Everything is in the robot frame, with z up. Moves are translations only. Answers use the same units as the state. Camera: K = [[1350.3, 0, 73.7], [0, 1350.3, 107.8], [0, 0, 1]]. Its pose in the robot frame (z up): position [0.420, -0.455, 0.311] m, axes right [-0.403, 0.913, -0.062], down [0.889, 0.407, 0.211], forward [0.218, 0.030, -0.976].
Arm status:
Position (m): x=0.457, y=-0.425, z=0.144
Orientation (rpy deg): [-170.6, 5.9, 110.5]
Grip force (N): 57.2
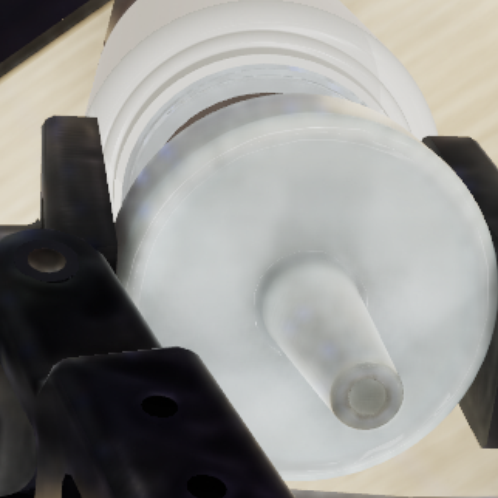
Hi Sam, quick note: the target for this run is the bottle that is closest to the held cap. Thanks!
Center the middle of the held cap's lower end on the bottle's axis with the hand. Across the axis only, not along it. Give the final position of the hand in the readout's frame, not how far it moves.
x=0.456, y=-0.427, z=0.144
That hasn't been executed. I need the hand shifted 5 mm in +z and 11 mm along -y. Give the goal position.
x=0.457, y=-0.436, z=0.149
